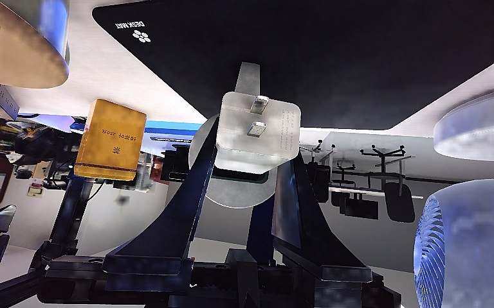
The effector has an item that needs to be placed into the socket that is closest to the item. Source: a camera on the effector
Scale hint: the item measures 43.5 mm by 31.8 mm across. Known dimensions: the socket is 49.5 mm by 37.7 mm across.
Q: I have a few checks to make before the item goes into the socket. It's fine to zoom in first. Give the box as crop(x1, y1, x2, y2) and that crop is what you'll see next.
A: crop(170, 100, 290, 220)
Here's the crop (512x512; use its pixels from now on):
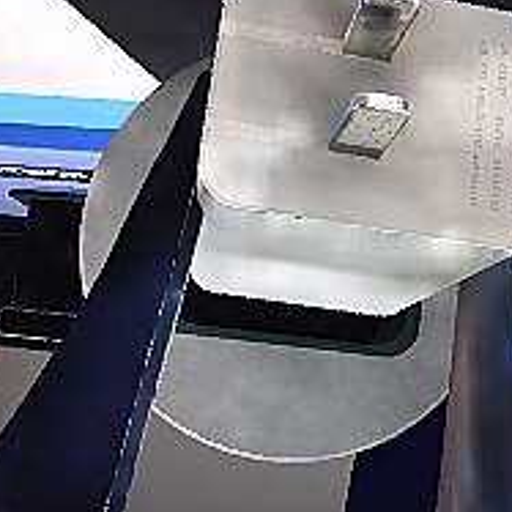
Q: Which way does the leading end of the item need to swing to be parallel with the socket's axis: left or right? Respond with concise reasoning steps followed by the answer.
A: Leading end at (308, 225)
50 mm back along its center line: (362, 146)
If it were straight, that would be at (341, 168)
The difference has a component of 21.0 px right
At about 7.11 px/mm, that's 21.0 / 7.11 = 3.0 mm
Its tail end leans asin(3.0 / 50) = 3° that way, so its leading end points left
Final answer: Right
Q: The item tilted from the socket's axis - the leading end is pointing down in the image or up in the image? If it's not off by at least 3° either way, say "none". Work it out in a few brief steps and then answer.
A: Leading end at (308, 225)
50 mm back along its center line: (362, 146)
If it were straight, that would be at (341, 168)
The difference has a component of 22.9 px up in the image
At about 7.0 px/mm, that's 22.9 / 7.0 = 3.3 mm
Its tail end leans asin(3.3 / 50) = 4° that way, so its leading end points down in the image
Final answer: Down
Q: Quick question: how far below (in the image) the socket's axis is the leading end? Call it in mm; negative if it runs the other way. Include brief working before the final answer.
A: Leading end at (308, 225), socket at (297, 243)
Gap along the axis ≈ 8.0 mm
Pushed straight in, it lands at (304, 231)
Its miss has a component of 11.6 px up in the image
Scale that way ≈ 4.8 px/mm
Offset = 11.6 / 4.8 = 2.4 mm
Final answer: -2.4
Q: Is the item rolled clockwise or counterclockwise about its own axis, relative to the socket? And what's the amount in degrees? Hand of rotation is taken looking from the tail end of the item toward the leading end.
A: Clockwise, 1°
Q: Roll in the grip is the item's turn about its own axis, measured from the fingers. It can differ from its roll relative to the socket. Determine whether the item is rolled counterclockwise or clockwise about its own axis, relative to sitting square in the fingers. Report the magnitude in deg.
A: 0°
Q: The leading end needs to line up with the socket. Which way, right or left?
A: Left
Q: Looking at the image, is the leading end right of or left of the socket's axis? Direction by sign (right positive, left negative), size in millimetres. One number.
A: +1.4
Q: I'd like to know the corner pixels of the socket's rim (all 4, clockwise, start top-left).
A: (189, 138), (423, 170), (406, 348), (163, 320)
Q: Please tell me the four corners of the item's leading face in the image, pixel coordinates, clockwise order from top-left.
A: (209, 131), (420, 167), (406, 320), (185, 289)
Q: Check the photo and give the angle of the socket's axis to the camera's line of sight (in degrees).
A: 9°
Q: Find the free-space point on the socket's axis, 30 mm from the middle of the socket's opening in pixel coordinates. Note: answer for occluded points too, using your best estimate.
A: (311, 218)
